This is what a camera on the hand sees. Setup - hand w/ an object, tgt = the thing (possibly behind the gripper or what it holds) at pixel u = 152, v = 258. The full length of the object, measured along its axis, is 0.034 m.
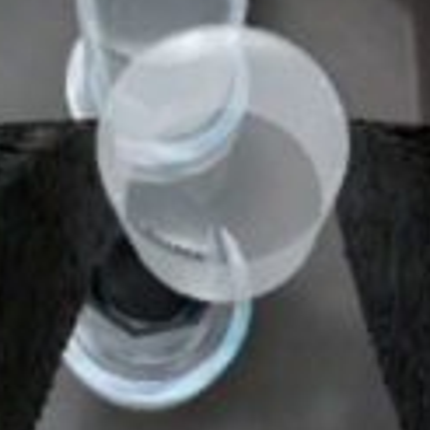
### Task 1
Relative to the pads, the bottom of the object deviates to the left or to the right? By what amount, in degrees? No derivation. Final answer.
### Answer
0°
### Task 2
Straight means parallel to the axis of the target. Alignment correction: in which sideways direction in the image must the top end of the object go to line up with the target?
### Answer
Right
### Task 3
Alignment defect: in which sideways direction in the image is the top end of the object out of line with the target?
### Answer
Left
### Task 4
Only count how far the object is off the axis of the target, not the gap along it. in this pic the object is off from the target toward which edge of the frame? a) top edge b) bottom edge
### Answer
a
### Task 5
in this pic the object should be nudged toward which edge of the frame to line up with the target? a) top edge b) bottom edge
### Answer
b
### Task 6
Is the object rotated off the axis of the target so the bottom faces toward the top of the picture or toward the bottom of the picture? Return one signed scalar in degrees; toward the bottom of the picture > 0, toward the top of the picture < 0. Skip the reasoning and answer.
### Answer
-2
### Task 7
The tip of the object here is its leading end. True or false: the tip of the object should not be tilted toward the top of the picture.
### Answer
True
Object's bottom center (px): [224, 202]
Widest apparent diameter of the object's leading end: 197 px
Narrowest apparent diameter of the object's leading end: 191 px
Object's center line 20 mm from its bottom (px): [224, 167]
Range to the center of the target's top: 15.2 cm
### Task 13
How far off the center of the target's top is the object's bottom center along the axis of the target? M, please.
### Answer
Unclear from nearly end-on: probably 0.000 to 0.015 m. A look from the side would help.
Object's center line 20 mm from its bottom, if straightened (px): [236, 163]
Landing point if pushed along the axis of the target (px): [219, 218]
